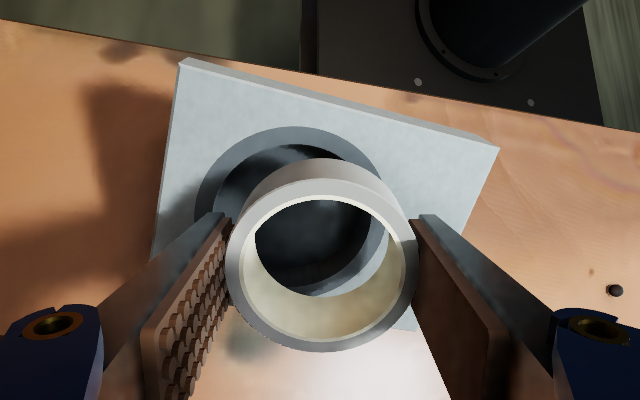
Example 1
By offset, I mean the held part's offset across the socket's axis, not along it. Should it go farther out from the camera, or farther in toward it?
Farther in toward the camera, 1.7 mm.

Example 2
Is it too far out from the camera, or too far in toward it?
Too far out from the camera, 1.7 mm.

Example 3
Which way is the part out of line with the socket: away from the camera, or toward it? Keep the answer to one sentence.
It is out of line away from the camera.

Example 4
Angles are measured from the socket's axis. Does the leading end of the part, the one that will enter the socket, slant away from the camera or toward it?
away

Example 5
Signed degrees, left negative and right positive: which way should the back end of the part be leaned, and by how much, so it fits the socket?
+6.4°

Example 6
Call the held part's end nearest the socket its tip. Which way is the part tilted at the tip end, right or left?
Right

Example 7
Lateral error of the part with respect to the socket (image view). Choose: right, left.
Right

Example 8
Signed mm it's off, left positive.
-6.6 mm

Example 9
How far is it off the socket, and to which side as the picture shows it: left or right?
6.6 mm to the right
